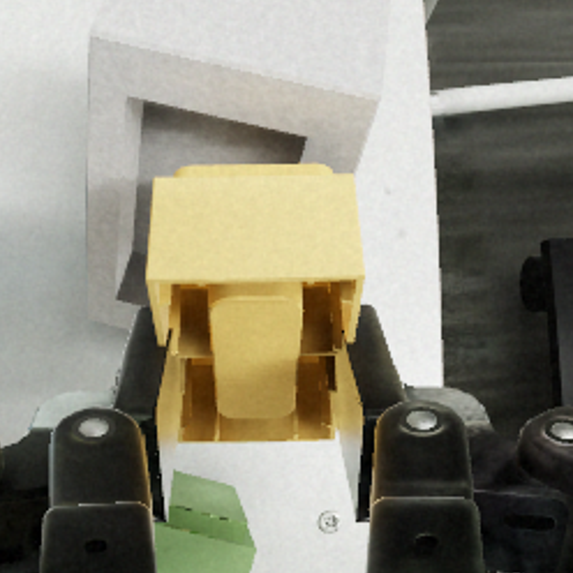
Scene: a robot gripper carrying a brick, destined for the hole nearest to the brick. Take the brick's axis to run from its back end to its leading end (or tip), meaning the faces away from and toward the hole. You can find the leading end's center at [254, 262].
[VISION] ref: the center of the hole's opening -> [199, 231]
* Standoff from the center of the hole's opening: 6.2 mm
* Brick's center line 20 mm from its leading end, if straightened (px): [233, 351]
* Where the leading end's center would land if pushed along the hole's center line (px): [259, 237]
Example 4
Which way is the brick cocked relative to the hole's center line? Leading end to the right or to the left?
Left
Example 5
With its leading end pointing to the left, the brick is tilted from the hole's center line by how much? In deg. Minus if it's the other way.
11
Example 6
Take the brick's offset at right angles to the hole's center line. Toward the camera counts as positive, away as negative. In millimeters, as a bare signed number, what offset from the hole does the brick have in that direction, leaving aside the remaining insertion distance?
2.9
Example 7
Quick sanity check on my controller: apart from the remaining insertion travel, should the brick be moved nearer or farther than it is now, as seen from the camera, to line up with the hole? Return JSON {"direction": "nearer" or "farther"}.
{"direction": "farther"}
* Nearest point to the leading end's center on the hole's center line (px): [192, 256]
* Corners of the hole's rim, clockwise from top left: [126, 95], [311, 137], [256, 333], [115, 299]
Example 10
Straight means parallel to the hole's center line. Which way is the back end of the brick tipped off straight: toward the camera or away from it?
The back end is tipped away from the camera.
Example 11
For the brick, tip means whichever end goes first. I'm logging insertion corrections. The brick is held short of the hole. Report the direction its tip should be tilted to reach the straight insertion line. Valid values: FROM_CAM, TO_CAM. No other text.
FROM_CAM
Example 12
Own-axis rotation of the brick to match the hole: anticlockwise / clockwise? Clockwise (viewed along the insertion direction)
Clockwise
